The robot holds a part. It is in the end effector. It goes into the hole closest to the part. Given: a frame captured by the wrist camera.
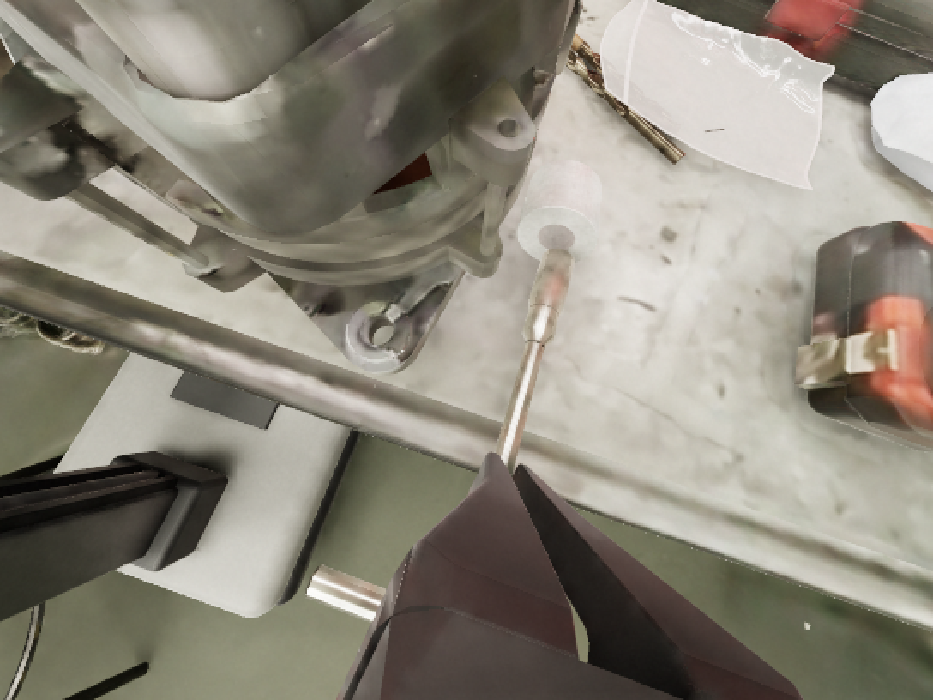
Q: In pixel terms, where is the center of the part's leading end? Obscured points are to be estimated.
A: [558, 258]
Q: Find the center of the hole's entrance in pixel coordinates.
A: [555, 238]
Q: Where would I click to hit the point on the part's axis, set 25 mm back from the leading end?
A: [546, 303]
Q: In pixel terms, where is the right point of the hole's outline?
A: [574, 241]
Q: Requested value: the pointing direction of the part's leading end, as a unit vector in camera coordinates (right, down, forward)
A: [0.30, -0.77, 0.56]
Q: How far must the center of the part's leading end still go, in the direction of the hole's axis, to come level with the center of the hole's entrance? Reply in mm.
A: 1.7 mm
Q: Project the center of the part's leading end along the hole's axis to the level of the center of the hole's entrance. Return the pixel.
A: [558, 256]
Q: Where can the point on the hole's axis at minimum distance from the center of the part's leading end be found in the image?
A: [555, 240]
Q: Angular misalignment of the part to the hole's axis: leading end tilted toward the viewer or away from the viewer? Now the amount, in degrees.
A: 1° toward
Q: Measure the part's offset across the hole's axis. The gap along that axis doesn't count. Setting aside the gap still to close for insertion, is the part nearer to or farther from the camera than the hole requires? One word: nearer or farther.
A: farther
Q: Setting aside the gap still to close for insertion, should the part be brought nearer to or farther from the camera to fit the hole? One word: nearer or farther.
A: nearer
